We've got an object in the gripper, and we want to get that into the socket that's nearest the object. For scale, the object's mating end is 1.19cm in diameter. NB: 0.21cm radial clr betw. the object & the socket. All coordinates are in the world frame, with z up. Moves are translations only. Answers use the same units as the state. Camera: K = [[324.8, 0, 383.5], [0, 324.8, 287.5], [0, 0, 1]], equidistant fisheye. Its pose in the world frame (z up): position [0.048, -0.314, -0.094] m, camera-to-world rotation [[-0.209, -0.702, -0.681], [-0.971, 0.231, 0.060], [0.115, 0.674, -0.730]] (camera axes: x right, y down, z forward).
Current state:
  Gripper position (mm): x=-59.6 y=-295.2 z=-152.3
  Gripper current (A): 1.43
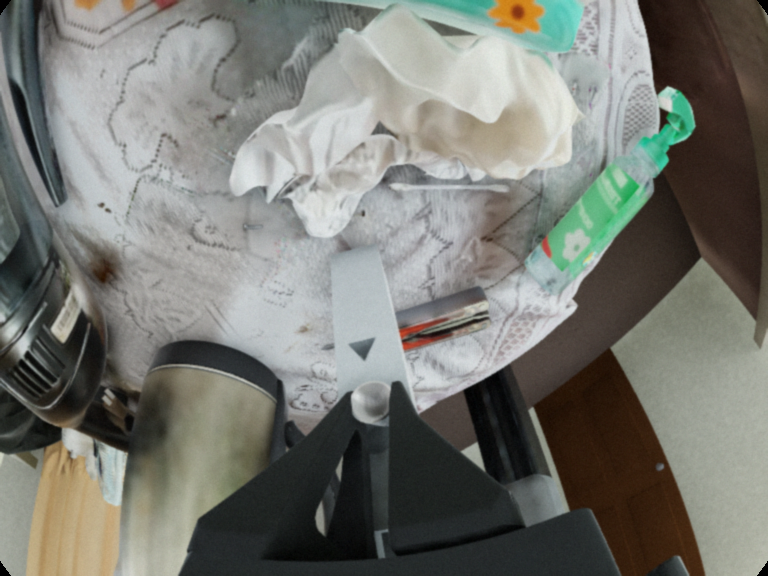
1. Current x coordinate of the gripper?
-59.6 mm
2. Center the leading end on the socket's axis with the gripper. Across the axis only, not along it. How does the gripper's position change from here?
x=0.0 y=4.3 z=5.3
